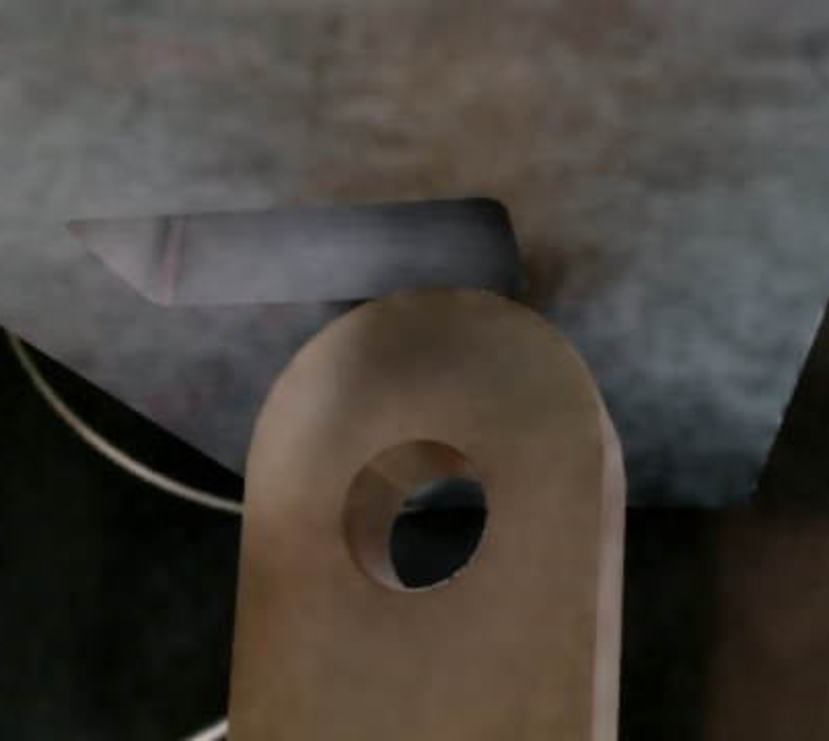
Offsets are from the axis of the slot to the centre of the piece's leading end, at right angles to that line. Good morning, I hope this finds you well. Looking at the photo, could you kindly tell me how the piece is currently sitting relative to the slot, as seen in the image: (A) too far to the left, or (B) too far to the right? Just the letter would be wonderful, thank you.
B
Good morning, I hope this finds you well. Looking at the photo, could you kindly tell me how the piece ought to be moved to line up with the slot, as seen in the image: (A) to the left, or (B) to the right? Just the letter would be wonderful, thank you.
A
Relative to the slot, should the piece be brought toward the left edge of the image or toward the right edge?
It should be brought toward the left edge.
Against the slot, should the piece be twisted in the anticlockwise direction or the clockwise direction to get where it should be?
clockwise
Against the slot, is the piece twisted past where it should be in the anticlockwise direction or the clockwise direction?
anticlockwise
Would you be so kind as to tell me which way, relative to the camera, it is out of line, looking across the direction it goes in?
Away from the camera
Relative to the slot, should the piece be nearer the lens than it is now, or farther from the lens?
Nearer
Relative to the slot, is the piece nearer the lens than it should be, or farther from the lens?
Farther
